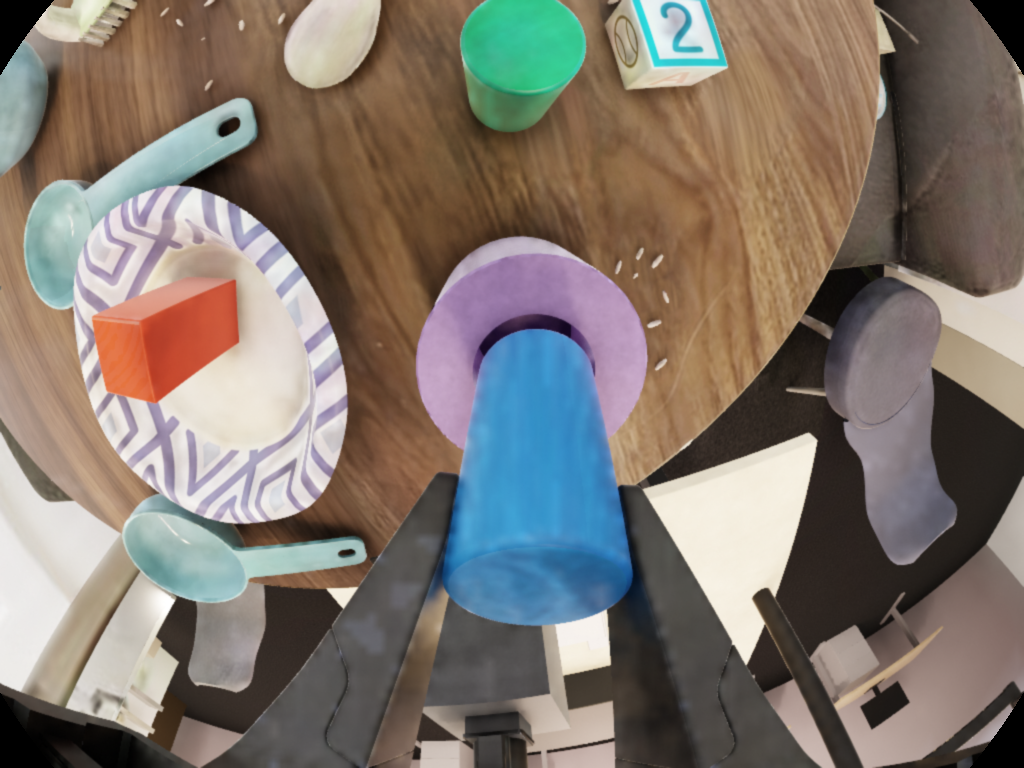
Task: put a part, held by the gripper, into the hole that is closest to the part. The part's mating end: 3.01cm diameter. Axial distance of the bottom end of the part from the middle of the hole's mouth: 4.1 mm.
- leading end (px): [535, 378]
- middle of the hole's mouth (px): [534, 373]
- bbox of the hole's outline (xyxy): [472, 314, 595, 426]
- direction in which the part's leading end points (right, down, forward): [0.03, -0.57, 0.82]
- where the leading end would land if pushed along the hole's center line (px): [534, 371]
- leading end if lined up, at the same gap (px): [536, 379]
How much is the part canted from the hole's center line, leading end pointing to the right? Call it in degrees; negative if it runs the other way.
7.0
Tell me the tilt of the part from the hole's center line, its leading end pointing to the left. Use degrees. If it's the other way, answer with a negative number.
-7.0
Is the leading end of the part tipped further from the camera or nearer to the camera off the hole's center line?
nearer
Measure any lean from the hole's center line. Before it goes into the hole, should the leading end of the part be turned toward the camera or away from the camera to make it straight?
away
